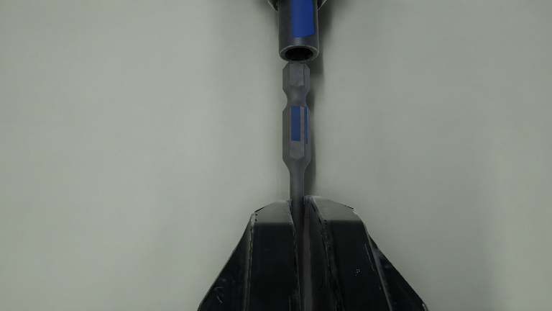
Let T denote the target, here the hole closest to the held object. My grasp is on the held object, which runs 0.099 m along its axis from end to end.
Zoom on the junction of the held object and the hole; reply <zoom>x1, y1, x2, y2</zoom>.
<zoom>170, 20, 360, 210</zoom>
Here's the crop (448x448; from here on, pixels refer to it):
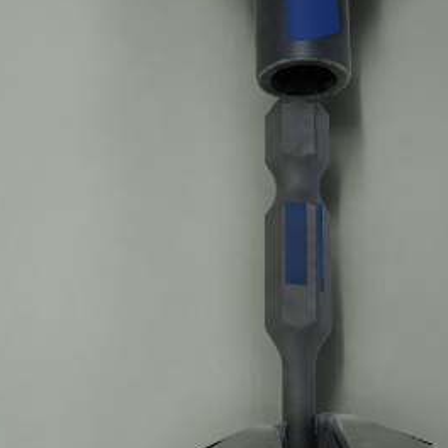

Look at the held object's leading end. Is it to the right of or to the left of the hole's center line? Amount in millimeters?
1 mm left

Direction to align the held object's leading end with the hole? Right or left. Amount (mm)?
1 mm right

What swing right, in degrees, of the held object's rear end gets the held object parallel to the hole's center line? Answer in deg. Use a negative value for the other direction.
1

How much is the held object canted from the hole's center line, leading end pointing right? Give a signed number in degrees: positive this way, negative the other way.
1

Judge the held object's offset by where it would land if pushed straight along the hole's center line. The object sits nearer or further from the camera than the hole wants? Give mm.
Further, 3 mm.

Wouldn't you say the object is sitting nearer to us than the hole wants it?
No

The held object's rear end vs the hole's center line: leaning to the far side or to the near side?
Near side

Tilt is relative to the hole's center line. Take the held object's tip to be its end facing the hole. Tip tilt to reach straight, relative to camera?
2° toward the camera.
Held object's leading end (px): (296, 107)
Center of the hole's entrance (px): (303, 80)
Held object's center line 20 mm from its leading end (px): (298, 280)
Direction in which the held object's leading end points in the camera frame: [0.00, -0.97, 0.25]
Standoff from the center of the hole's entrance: 2 mm
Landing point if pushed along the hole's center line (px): (296, 93)
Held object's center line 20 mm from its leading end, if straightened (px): (301, 281)
